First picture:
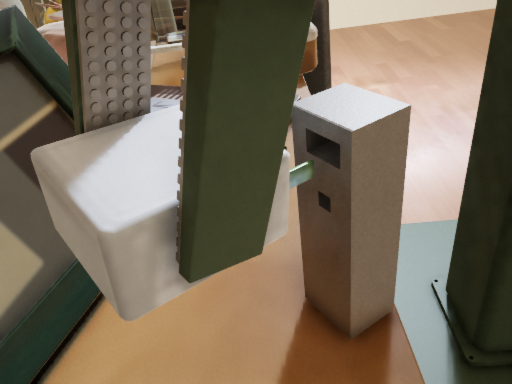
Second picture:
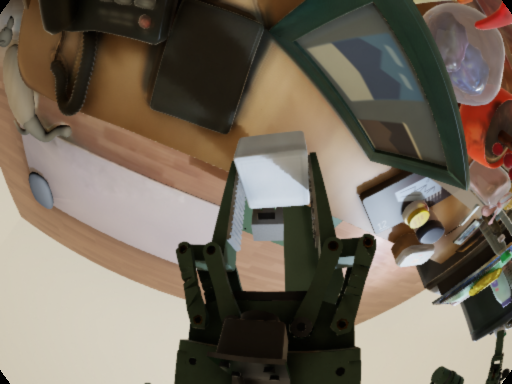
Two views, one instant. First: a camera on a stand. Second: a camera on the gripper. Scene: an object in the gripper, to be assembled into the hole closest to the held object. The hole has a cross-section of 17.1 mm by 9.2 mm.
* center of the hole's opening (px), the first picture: [322, 148]
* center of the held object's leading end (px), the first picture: [298, 161]
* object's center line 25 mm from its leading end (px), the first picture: [239, 188]
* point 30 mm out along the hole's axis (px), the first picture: [246, 182]
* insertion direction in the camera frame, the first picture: [0.83, -0.39, 0.40]
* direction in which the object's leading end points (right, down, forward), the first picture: [0.77, -0.37, 0.52]
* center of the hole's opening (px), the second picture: [266, 215]
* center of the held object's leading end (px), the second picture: [268, 208]
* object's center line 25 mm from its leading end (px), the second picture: [264, 189]
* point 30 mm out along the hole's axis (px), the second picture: [264, 192]
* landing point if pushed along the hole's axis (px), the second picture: [268, 213]
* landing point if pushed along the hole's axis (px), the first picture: [317, 152]
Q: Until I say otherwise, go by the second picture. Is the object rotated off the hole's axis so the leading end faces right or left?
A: right
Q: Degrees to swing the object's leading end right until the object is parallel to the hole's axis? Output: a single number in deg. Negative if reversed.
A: -7
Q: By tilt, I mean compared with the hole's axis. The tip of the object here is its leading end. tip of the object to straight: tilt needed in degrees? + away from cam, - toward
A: -4°
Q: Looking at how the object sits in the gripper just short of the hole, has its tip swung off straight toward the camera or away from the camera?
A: Its tip has swung 4° away from the camera.
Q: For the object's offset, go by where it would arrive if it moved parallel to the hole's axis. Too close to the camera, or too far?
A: Too far.
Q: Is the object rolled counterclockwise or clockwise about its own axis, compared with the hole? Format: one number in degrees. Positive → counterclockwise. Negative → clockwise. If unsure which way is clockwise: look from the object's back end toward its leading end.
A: -3
